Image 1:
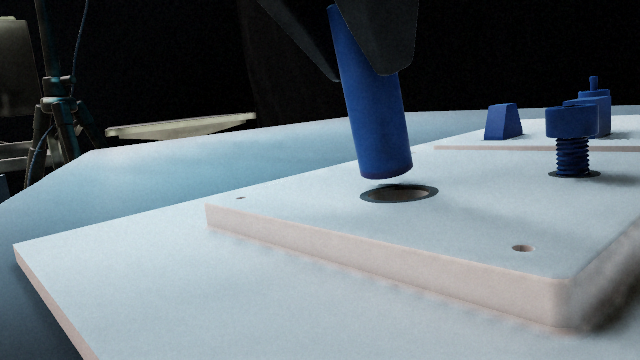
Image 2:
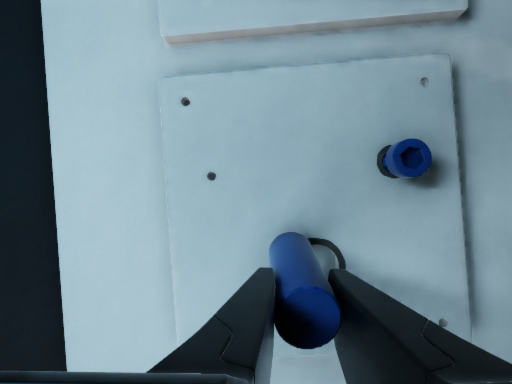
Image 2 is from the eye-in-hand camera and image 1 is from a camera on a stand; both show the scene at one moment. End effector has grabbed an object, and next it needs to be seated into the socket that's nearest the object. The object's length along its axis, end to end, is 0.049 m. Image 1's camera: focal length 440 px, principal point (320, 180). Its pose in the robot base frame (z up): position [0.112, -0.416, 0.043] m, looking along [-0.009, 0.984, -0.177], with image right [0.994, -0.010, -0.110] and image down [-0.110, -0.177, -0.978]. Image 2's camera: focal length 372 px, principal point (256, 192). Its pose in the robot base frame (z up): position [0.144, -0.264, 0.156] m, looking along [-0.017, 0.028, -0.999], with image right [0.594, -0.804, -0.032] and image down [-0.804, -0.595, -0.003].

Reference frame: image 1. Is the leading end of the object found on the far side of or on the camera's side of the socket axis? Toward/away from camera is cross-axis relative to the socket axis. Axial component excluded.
Far side
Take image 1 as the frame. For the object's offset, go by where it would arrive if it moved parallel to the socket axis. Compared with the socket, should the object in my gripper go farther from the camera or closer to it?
It should go closer to the camera.
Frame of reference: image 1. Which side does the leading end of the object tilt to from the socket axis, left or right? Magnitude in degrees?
Right, 5.2°
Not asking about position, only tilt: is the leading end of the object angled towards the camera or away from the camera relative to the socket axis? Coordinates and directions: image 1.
Away
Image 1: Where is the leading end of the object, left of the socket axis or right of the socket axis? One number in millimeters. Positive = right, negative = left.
-2.8
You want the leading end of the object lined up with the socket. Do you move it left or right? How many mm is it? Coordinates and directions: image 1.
Right, 2.8 mm
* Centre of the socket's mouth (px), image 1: (398, 193)
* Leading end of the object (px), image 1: (386, 171)
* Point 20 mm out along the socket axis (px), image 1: (392, 121)
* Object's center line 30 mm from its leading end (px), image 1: (368, 71)
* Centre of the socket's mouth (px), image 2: (316, 267)
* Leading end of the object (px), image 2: (290, 252)
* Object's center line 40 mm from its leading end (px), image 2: (303, 301)
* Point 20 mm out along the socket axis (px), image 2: (324, 279)
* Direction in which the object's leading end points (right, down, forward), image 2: [0.01, -0.15, 0.99]
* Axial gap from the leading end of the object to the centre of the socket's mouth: 4.6 mm
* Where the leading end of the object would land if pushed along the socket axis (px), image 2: (289, 250)
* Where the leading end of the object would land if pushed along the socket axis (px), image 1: (388, 185)
